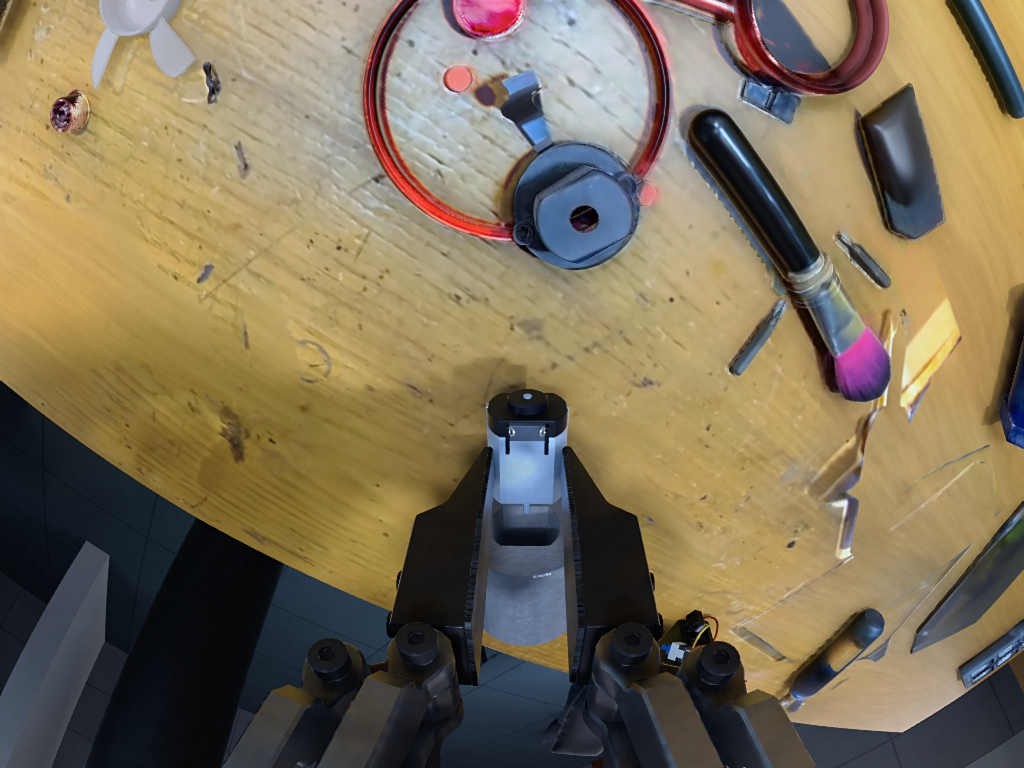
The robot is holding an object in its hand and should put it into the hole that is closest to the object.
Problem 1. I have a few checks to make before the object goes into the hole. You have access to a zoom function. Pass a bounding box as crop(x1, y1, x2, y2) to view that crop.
crop(370, 330, 630, 590)
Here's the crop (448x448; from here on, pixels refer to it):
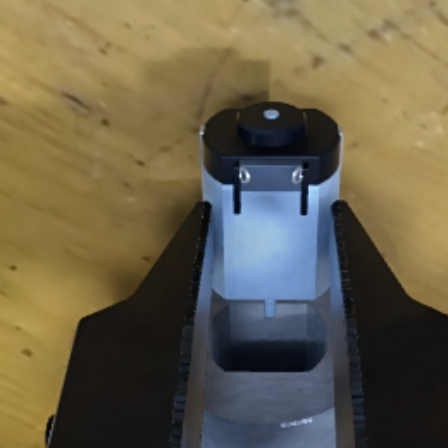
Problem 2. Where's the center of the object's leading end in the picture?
(269, 314)
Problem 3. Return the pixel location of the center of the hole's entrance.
(267, 336)
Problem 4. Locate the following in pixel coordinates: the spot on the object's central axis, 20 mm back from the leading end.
(270, 210)
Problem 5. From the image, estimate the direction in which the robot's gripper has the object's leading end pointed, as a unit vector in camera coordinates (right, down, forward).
[0.01, 0.90, 0.43]
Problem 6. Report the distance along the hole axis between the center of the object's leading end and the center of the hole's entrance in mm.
8.9 mm
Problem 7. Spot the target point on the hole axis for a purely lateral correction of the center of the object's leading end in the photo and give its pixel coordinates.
(267, 300)
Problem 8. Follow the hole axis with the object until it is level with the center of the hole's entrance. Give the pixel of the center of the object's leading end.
(269, 350)
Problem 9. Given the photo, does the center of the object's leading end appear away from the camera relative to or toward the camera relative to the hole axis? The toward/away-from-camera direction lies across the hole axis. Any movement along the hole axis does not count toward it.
Toward
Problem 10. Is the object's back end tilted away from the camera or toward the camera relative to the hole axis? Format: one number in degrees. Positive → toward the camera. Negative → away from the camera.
-7
